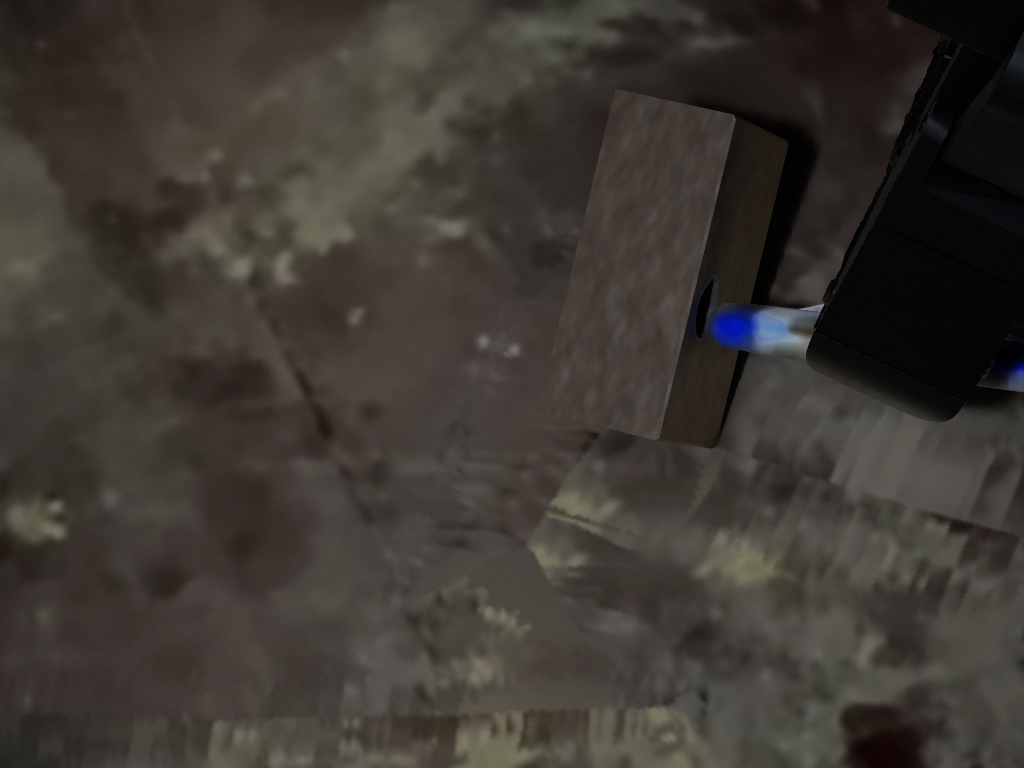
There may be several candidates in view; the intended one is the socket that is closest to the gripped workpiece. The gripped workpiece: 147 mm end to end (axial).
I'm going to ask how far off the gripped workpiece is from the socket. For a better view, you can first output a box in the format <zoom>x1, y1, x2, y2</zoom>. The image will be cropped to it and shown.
<zoom>630, 240, 780, 390</zoom>
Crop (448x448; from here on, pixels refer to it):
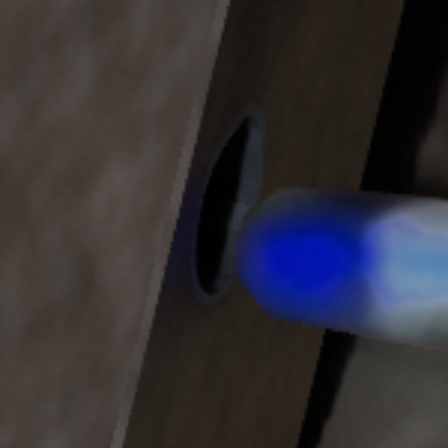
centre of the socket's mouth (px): (227, 212)
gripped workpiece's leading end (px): (252, 247)
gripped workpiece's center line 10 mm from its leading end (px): (410, 270)
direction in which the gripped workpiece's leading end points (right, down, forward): [-0.90, -0.14, 0.40]
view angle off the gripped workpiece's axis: 69.3°
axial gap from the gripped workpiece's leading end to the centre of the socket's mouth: 1.5 mm
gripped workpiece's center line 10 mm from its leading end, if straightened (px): (412, 285)
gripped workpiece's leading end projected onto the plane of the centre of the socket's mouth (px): (228, 241)

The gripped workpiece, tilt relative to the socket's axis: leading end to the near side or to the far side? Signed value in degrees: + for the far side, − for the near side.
5.7

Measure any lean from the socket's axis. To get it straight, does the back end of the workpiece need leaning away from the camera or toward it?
Away from the camera

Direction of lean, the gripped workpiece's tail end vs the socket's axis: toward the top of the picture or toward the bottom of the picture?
up

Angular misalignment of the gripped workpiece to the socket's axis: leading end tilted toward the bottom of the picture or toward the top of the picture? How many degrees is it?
4.6° down

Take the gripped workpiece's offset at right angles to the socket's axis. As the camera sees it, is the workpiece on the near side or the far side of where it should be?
the far side

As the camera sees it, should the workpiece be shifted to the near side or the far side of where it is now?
the near side
